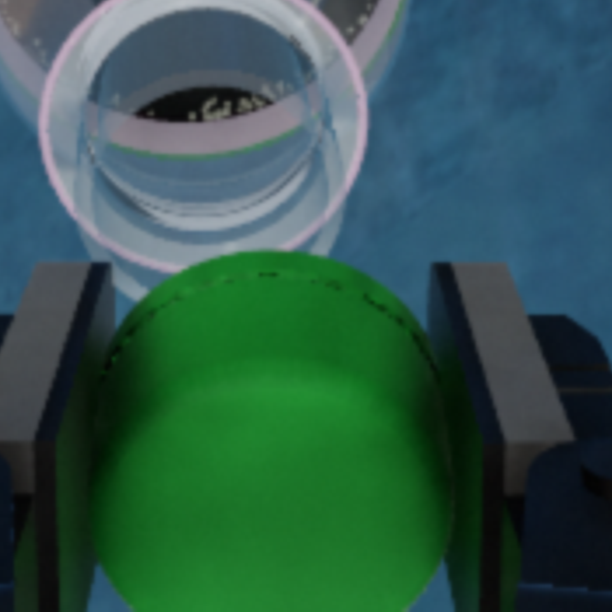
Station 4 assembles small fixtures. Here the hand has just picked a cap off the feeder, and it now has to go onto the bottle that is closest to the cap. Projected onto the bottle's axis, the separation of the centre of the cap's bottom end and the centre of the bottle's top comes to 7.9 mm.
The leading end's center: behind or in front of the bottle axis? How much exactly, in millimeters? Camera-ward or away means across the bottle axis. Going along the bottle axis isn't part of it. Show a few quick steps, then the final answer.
Leading end at [270, 397], bottle at [210, 197]
Gap along the axis ≈ 7.9 mm
Pushed straight on, it lands at [264, 351]
Its miss has a component of 159.5 px away from the viewer
Scale that way ≈ 9.79 px/mm
Offset = 159.5 / 9.79 = 16.3 mm
Final answer: 16.3 mm behind

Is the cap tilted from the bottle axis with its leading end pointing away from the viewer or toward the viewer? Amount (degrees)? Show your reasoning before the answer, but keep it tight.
If it were straight, the cap would be seen about 32° from end-on
It's seen about 36° from end-on
Its tail end leans 36 - 32 = 4° away from the viewer, so its leading end points toward the viewer
Final answer: 4 deg toward
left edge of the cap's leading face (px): [99, 410]
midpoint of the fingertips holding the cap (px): [272, 390]
